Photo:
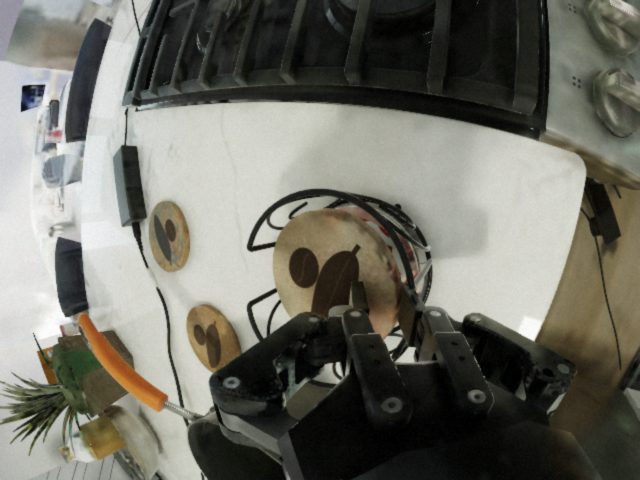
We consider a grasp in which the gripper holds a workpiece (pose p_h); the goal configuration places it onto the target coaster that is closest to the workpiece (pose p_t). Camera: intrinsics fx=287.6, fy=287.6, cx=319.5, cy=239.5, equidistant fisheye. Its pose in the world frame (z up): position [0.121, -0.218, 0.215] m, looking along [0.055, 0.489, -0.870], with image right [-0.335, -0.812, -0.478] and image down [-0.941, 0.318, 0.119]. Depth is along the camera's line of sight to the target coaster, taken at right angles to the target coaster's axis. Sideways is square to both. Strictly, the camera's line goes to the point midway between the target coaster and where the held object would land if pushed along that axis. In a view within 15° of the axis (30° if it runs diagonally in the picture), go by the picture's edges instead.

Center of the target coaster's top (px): [350, 274]
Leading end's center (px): [333, 282]
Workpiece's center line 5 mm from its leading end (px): [329, 284]
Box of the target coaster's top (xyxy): [294, 206, 418, 335]
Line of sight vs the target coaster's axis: 26°
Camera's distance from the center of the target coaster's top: 21.7 cm
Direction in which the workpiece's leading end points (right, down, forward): [0.62, -0.22, 0.76]
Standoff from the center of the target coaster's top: 28.7 mm
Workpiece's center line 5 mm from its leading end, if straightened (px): [330, 284]
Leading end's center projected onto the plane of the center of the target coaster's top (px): [350, 272]
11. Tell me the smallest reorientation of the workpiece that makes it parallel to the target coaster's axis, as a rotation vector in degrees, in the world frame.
[11, 2, 0]
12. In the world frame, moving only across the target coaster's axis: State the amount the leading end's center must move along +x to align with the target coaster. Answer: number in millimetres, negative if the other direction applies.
-1.1
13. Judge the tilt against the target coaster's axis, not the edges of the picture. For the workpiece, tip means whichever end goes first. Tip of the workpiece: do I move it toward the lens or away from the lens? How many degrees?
Away from the lens, 12°
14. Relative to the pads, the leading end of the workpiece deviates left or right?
Right
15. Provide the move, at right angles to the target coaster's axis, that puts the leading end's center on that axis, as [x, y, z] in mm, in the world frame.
[-1.1, 0.3, 0.0]
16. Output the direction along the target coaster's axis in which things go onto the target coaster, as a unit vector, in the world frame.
[0.00, 0.00, -1.00]
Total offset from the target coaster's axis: 1.2 mm
